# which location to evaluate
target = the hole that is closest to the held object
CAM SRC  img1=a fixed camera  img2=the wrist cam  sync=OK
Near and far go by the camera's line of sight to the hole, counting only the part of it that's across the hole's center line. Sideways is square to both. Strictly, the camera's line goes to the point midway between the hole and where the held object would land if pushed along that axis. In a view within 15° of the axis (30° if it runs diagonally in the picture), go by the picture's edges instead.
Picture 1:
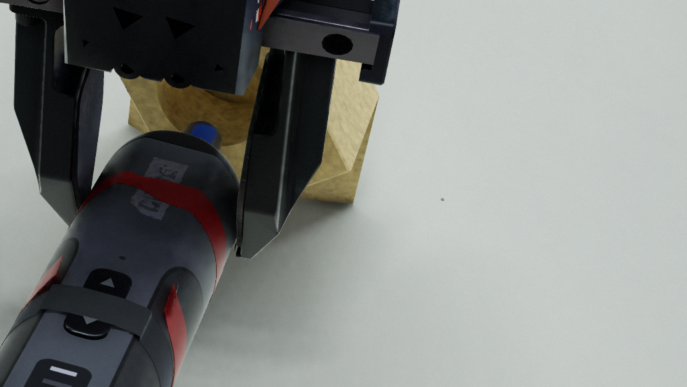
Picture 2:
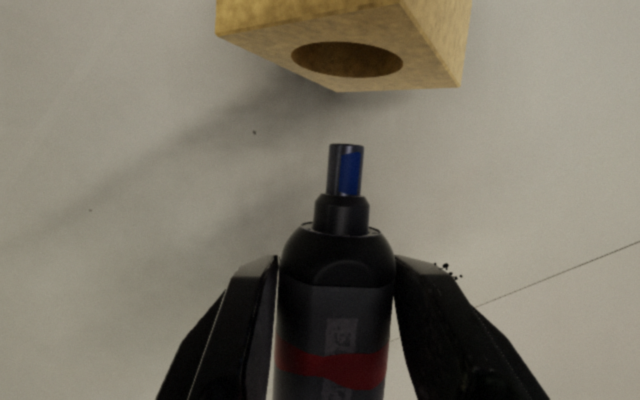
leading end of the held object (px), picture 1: (202, 139)
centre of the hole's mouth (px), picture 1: (213, 93)
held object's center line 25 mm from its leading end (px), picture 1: (179, 183)
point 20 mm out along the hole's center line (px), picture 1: (195, 125)
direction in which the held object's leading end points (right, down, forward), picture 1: [0.15, -0.45, 0.88]
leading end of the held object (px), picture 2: (346, 144)
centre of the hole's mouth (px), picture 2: (346, 62)
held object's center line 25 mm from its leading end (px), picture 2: (339, 229)
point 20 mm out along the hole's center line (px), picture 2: (339, 136)
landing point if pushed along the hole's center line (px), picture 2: (354, 65)
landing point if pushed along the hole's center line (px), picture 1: (222, 102)
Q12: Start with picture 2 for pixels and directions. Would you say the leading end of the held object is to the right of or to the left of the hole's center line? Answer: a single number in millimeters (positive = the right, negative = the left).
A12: 2
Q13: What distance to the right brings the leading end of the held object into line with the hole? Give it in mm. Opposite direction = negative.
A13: -2
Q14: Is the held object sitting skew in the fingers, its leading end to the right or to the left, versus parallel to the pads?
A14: right
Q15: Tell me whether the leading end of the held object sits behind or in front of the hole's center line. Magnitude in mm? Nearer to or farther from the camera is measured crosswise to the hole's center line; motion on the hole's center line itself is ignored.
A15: 2 mm behind
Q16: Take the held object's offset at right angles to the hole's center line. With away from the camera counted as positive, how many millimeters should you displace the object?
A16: -2 mm
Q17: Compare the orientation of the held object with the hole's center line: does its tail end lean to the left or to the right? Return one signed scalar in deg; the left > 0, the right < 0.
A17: -1
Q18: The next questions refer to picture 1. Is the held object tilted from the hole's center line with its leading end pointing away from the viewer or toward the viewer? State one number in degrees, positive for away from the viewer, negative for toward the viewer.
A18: 0
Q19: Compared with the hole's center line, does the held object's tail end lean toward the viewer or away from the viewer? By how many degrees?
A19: 0°
